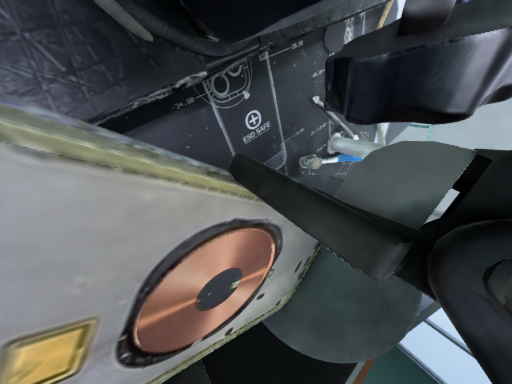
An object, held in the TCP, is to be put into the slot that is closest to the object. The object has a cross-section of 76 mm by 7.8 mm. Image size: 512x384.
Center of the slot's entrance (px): (306, 257)

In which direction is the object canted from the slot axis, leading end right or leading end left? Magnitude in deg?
Right, 12°
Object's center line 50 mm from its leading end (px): (262, 270)
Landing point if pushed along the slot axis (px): (309, 257)

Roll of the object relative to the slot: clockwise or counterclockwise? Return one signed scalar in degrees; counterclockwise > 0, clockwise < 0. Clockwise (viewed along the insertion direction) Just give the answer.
-1

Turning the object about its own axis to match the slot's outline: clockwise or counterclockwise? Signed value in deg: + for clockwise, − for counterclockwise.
-1

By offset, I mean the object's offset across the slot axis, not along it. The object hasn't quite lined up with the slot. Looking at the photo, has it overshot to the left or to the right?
It has overshot to the right.

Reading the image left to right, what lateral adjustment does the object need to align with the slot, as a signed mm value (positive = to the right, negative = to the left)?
-2.0 mm

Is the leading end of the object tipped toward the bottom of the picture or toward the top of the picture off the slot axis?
Down
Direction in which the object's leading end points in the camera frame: [0.65, 0.17, 0.74]
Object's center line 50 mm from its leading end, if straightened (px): (283, 277)
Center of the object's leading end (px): (308, 257)
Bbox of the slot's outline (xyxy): [274, 205, 342, 308]
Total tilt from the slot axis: 12°
